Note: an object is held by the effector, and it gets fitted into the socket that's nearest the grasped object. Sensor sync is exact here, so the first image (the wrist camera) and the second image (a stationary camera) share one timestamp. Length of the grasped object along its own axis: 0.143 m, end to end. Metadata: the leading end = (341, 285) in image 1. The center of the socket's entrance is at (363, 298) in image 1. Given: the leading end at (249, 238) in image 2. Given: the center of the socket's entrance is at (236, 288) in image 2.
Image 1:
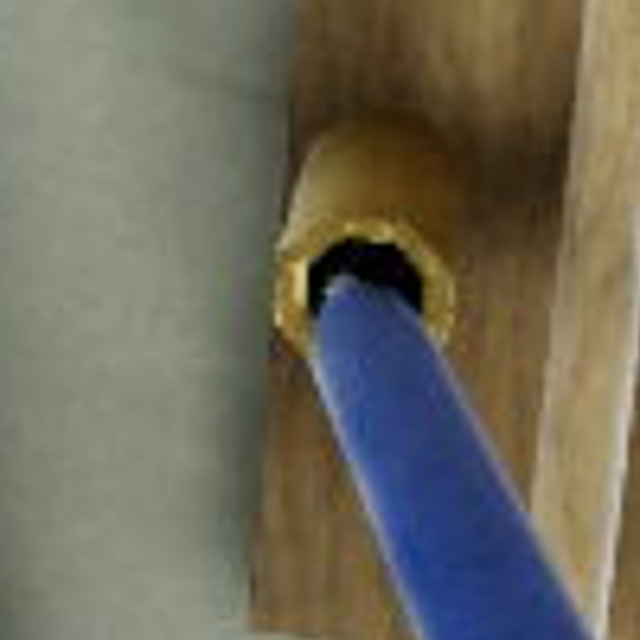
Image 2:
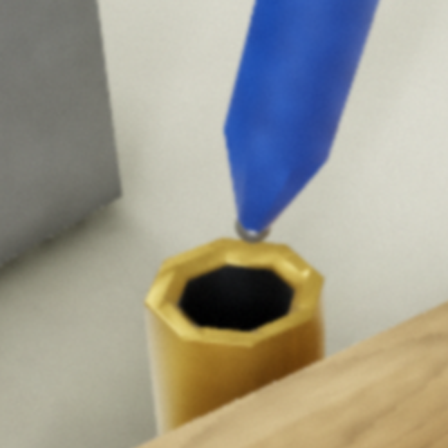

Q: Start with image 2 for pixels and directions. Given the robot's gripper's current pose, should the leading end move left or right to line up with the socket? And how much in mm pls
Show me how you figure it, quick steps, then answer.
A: Leading end at (249, 238), socket at (236, 288)
Gap along the axis ≈ 3.9 mm
Pushed straight in, it lands at (251, 267)
Its miss has a component of 15.6 px right
Scale that way ≈ 9.92 px/mm
Offset = 15.6 / 9.92 = 1.6 mm
Final answer: left, 1.6 mm
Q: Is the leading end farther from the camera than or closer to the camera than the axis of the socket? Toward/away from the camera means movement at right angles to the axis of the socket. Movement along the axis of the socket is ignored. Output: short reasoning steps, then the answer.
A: Image 2: leading end at (249, 238), socket at (236, 288)
Image 1: leading end at (341, 285), socket at (363, 298)
Let g be the gap along the axis, d the offset away from image 2's camera, and s the offset to the right in image 2
s ≈ 1.6 mm
In image 2 it looks 5.1 mm out along the axis: 0.78 g + 0.63 d = 5.1
In image 1 it looks -2.3 mm across the axis (right is positive): -0.91 d + 0.42 s = -2.3
Solving: g = 3.9 mm, d = 3.3 mm
Final answer: farther
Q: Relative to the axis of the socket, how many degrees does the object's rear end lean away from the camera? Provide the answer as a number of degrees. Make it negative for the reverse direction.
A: -10
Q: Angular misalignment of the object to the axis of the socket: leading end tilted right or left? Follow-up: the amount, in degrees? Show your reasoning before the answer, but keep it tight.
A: Leading end at (249, 238)
20 mm back along its center line: (291, 91)
If it were straight, that would be at (240, 67)
The difference has a component of 49.0 px right
At about 10.98 px/mm, that's 49.0 / 10.98 = 4.5 mm
Its rear end leans asin(4.5 / 20) = 13° that way, so its leading end points left
Final answer: left, 13°
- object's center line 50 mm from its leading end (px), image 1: (452, 526)
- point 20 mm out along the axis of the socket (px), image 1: (343, 400)
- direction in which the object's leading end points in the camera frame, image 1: [-0.16, -0.14, 0.98]
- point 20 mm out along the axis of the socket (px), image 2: (226, 122)
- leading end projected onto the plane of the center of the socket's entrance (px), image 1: (345, 267)
